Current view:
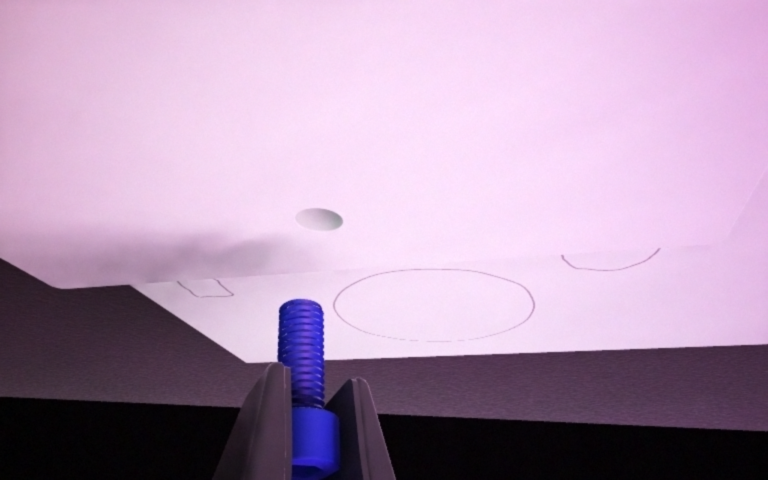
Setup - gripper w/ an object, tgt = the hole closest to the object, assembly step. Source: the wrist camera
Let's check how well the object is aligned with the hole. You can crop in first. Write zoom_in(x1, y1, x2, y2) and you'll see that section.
zoom_in(110, 110, 480, 480)
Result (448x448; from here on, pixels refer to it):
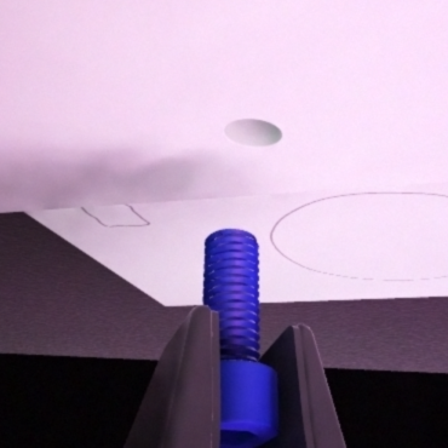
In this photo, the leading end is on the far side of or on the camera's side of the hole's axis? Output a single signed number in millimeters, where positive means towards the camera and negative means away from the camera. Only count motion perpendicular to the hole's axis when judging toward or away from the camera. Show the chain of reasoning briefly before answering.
Leading end at (231, 242), hole at (253, 134)
Gap along the axis ≈ 17.2 mm
Pushed straight in, it lands at (242, 139)
Its miss has a component of 6.6 px away from the camera
Scale that way ≈ 3.05 px/mm
Offset = 6.6 / 3.05 = 2.2 mm
Answer: -2.2
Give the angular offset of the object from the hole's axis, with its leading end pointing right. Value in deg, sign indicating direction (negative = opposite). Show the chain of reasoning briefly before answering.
Leading end at (231, 242)
20 mm back along its center line: (229, 376)
If it were straight, that would be at (218, 382)
The difference has a component of 11.2 px right
At about 7.6 px/mm, that's 11.2 / 7.6 = 1.5 mm
Its back end leans asin(1.5 / 20) = 4° that way, so its leading end points left
Answer: -4
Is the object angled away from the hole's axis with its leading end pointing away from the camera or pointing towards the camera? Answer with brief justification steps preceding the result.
If it were straight, the object would be seen about 70° from end-on
It's seen about 60° from end-on
Its back end leans 70 - 60 = 10° towards the camera, so its leading end points away from the camera
Answer: away
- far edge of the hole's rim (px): (251, 147)
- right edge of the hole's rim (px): (281, 136)
